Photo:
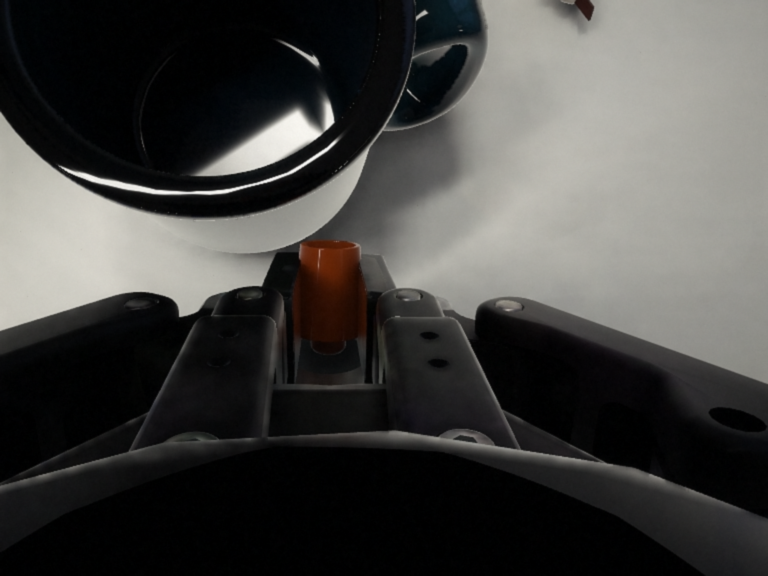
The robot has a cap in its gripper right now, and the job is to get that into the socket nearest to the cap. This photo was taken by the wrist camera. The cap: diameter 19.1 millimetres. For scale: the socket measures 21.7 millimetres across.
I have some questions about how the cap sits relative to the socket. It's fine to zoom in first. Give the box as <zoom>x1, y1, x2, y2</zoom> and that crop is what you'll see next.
<zoom>200, 170, 450, 420</zoom>
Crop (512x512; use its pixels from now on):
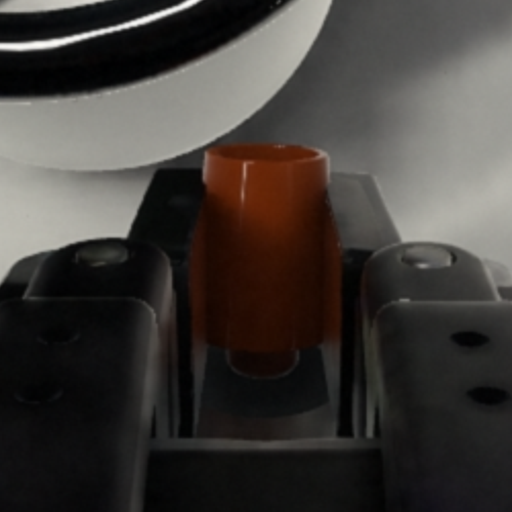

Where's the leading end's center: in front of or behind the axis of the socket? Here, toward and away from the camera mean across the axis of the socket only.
In front

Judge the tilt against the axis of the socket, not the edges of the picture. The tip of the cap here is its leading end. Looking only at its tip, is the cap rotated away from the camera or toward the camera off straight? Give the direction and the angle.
Toward the camera, 10°

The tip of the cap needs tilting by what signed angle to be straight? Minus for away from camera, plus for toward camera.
-10°

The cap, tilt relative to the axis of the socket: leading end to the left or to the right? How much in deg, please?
1° right
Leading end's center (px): [262, 369]
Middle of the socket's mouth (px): [262, 374]
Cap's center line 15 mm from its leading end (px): [264, 257]
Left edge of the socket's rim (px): [178, 372]
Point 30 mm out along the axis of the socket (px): [269, 158]
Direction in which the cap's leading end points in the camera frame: [-0.04, 0.97, 0.22]
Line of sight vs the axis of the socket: 60°
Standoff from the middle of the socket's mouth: 0.16 cm
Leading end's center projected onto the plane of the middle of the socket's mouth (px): [262, 380]
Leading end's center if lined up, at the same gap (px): [262, 363]
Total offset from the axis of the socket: 0.15 cm
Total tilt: 10°
